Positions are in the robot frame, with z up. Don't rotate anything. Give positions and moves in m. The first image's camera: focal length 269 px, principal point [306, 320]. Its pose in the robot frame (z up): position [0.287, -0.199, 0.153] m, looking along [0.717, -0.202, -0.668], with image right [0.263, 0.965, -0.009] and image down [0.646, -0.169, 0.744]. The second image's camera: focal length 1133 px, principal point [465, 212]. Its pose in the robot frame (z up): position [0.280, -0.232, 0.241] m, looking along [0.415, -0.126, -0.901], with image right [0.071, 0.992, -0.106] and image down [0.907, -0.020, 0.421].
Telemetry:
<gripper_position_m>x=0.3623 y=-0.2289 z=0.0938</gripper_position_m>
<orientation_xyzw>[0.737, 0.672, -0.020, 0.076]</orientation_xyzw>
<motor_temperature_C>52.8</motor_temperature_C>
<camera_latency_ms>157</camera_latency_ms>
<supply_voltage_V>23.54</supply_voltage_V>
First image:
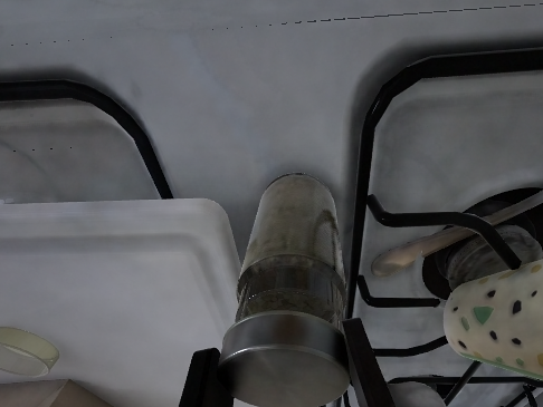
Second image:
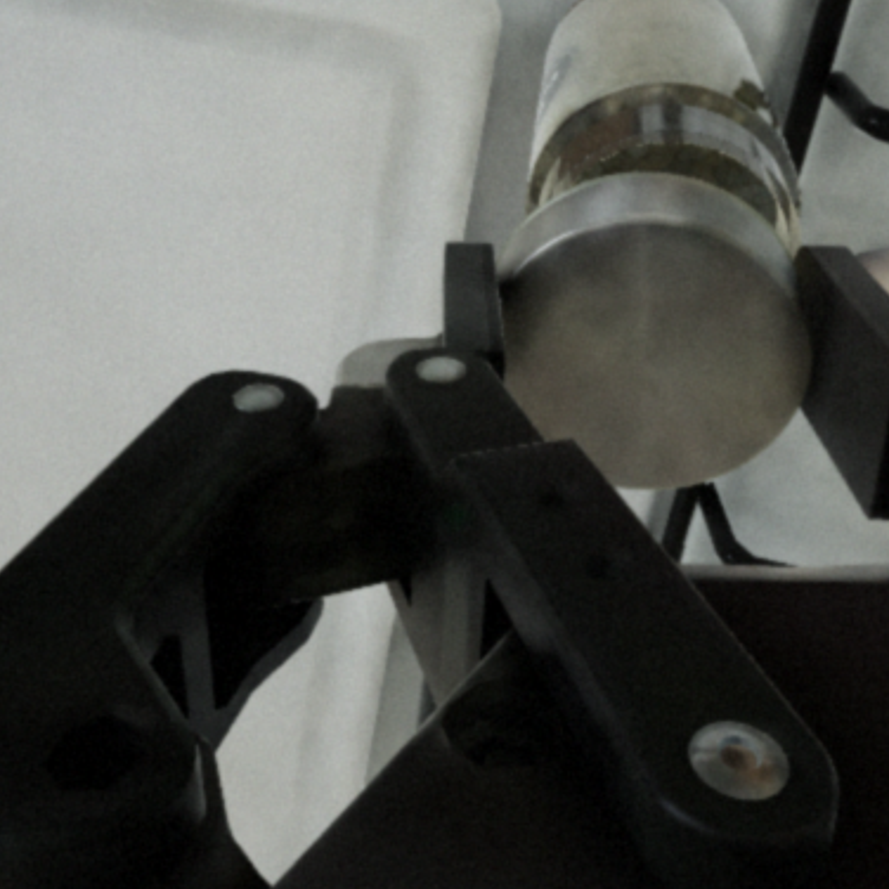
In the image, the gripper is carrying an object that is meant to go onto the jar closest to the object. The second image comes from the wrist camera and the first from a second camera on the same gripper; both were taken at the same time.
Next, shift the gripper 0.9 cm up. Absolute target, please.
x=0.3623 y=-0.2289 z=0.1028
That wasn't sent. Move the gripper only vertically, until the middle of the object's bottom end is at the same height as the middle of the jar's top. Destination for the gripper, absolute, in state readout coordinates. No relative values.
x=0.3623 y=-0.2289 z=0.0901
